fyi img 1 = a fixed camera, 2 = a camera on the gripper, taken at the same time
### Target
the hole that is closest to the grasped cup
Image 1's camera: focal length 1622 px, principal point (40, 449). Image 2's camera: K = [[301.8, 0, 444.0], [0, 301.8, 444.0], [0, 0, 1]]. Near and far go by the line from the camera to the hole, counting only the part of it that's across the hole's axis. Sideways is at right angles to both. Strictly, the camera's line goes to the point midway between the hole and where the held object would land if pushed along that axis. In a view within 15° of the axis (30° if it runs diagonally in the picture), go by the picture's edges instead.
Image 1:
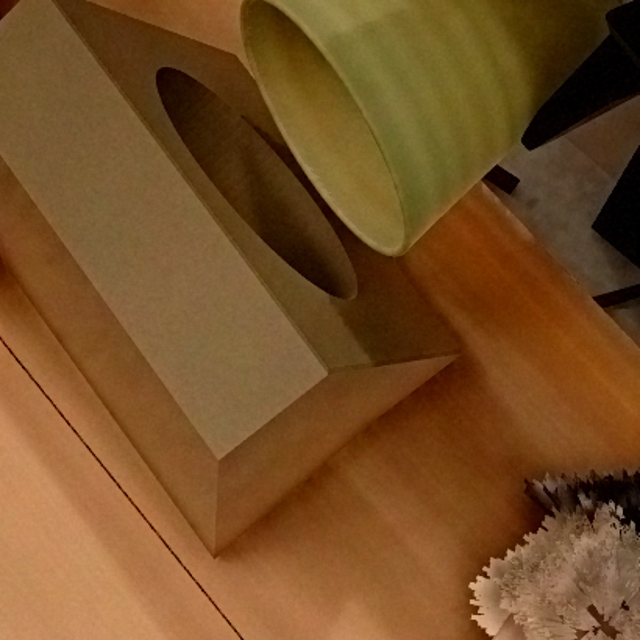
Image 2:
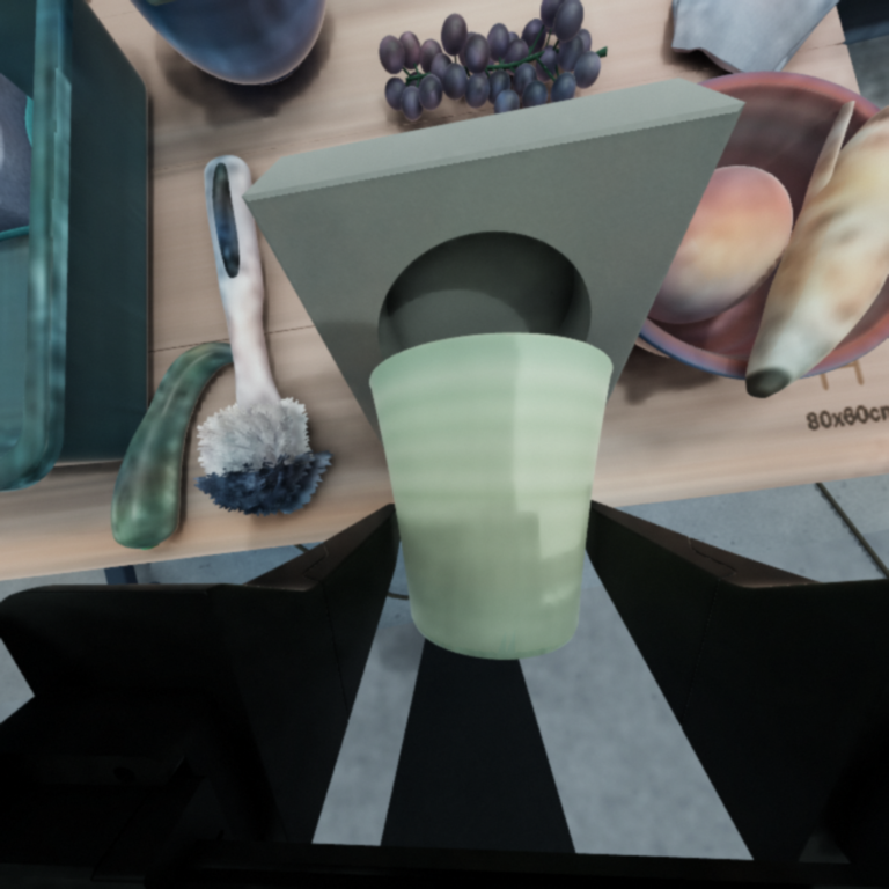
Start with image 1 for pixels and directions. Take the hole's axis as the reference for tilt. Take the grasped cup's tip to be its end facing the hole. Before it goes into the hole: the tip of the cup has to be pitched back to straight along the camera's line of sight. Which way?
Away from the lens
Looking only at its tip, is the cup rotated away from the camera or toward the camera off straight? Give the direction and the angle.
Toward the camera, 26°
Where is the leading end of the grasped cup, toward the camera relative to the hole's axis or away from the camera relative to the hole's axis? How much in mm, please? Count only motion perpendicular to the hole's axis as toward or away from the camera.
toward, 0.5 mm
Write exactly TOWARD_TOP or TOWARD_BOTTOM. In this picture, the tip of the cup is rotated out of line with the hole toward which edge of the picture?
TOWARD_TOP
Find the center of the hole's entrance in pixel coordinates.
(259, 181)
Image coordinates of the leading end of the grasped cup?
(319, 128)
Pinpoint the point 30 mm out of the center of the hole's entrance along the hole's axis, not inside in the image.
(345, 107)
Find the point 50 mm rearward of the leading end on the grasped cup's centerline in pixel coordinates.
(479, 30)
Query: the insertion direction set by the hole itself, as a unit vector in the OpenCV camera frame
[-0.70, 0.58, 0.42]
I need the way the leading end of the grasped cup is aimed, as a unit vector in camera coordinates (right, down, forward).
[-0.85, 0.53, -0.02]
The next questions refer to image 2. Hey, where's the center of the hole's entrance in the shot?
(481, 347)
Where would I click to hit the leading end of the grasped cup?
(484, 385)
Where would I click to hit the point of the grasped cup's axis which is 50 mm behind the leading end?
(489, 529)
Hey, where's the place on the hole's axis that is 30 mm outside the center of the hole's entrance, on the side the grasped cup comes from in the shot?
(486, 404)
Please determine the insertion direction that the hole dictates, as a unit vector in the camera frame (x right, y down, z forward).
[0.01, -0.83, 0.55]
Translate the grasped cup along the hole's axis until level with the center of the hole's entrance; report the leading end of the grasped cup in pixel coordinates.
(481, 346)
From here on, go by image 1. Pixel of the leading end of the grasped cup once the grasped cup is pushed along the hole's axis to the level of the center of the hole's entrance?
(258, 181)
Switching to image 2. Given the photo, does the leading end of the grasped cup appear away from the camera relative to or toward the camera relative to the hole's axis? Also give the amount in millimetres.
toward, 0.5 mm
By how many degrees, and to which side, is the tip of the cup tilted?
3° to the right
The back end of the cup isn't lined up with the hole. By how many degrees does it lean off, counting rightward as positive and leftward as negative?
-3°
